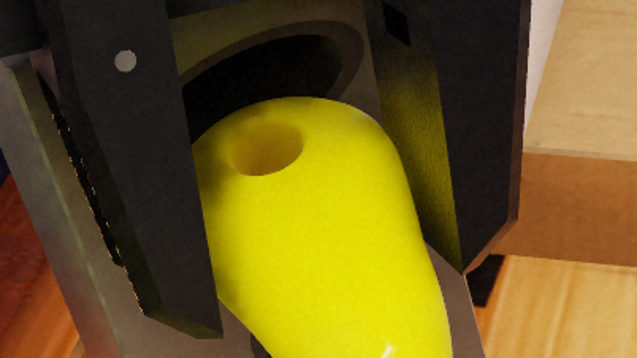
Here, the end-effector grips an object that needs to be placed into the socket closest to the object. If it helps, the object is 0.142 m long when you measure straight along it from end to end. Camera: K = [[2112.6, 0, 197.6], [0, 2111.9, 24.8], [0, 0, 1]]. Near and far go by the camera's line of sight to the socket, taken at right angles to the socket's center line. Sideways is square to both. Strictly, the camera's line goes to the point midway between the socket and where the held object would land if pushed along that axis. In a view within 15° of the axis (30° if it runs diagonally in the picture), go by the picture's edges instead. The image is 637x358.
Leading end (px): [244, 121]
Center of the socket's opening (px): [240, 105]
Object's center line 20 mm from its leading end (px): [299, 220]
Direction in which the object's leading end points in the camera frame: [-0.35, -0.63, 0.70]
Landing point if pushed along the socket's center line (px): [239, 115]
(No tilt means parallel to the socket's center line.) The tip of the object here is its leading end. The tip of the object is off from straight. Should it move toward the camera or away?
away
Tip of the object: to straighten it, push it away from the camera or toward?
Away
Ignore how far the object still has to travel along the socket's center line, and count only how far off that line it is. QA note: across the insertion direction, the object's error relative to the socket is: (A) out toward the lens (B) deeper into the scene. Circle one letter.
B
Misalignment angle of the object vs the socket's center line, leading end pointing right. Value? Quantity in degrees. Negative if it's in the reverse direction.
11
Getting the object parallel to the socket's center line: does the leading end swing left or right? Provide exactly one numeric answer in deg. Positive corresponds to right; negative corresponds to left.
-11
